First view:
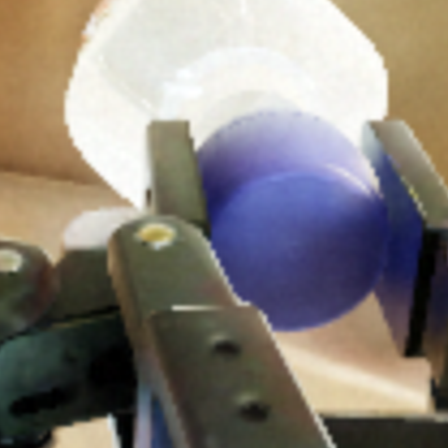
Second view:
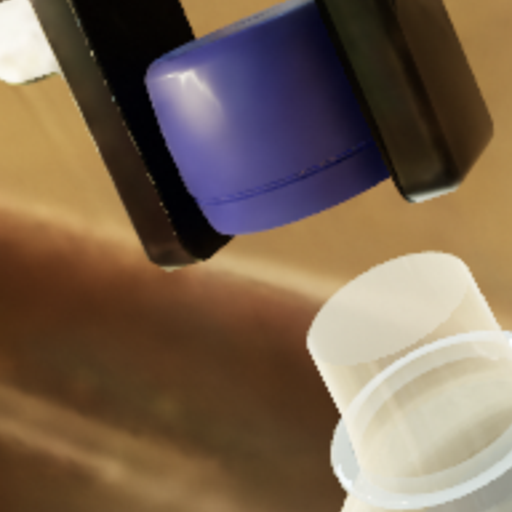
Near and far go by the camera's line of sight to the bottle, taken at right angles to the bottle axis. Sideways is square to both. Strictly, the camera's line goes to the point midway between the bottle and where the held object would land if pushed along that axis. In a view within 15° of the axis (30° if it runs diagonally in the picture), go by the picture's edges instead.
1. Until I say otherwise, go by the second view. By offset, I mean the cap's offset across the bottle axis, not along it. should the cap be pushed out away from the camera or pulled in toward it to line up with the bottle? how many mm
pulled in toward the camera, 2 mm
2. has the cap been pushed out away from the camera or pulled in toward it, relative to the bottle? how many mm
pushed out away from the camera, 2 mm
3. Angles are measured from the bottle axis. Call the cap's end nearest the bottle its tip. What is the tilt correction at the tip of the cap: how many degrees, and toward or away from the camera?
9° away from the camera
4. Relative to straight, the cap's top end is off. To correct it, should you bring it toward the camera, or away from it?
toward
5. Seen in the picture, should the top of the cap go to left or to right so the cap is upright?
left
